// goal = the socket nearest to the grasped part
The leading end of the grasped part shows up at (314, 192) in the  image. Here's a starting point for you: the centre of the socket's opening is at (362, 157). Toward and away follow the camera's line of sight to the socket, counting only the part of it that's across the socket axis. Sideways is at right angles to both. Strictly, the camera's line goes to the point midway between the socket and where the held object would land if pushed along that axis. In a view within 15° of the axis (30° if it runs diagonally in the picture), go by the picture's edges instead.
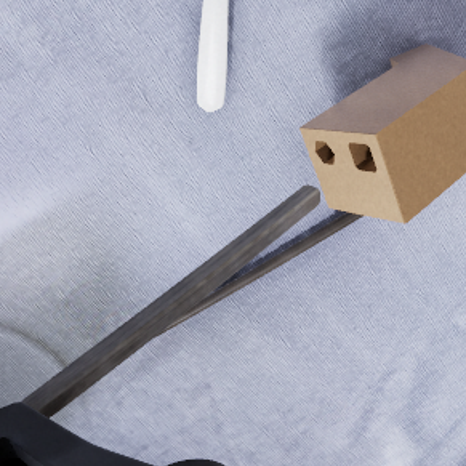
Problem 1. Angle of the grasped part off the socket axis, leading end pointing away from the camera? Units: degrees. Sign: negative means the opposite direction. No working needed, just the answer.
12

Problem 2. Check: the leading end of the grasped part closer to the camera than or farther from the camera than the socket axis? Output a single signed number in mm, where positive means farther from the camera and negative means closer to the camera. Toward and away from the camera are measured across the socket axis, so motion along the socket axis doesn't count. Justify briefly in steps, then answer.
Leading end at (314, 192), socket at (362, 157)
Gap along the axis ≈ 26.9 mm
Pushed straight in, it lands at (372, 151)
Its miss has a component of 11.6 px closer to the camera
Scale that way ≈ 1.74 px/mm
Offset = 11.6 / 1.74 = 6.7 mm
Answer: -6.7
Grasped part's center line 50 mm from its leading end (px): (206, 278)
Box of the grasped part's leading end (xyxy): [307, 182, 322, 202]
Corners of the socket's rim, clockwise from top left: (346, 142), (368, 144), (378, 172), (356, 169)
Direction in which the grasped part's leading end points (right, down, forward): [0.59, -0.40, 0.70]
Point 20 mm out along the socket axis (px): (320, 187)
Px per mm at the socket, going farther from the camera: 1.7
